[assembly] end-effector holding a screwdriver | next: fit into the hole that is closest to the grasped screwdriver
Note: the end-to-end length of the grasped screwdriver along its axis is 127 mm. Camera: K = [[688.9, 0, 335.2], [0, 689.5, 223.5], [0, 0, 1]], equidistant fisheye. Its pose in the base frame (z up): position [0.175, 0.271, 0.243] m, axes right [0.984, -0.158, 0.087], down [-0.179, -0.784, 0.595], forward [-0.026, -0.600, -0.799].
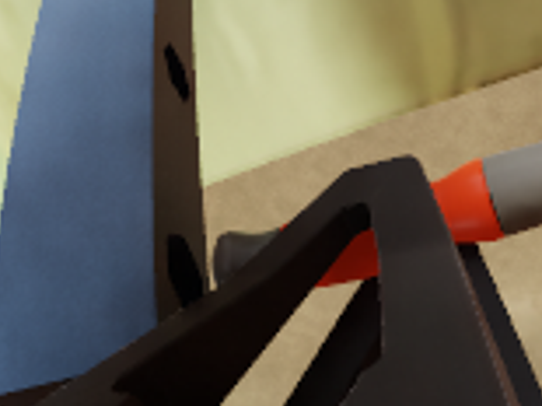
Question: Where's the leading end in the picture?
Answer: x=226, y=276
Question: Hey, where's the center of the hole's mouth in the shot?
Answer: x=186, y=275
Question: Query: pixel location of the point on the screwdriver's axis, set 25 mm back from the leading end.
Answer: x=343, y=242
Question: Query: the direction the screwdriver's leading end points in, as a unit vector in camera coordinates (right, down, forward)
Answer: [-0.91, 0.28, 0.31]
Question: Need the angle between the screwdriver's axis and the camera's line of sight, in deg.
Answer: 62.3°
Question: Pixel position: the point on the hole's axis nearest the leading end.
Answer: x=223, y=265
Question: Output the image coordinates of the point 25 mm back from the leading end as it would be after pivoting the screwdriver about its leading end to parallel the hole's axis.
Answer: x=349, y=240
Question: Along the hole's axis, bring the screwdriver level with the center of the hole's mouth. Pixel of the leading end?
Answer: x=189, y=287
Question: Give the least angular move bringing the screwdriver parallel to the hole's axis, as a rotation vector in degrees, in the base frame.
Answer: [-1, 9, -7]
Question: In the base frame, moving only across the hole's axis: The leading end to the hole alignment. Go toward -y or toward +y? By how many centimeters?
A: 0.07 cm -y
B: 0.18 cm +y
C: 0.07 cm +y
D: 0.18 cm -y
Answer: B
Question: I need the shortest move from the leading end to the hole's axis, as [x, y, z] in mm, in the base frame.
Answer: [-0.3, 1.8, -1.4]
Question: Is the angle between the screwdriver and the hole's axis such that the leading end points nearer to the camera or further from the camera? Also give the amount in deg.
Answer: further, 11.7°
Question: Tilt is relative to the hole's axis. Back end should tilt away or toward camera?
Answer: away
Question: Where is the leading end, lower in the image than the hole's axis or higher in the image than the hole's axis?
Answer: lower
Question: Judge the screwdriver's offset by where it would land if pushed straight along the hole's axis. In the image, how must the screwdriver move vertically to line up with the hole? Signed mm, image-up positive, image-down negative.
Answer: +2.3 mm
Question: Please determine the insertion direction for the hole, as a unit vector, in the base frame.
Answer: [-0.99, -0.13, 0.00]
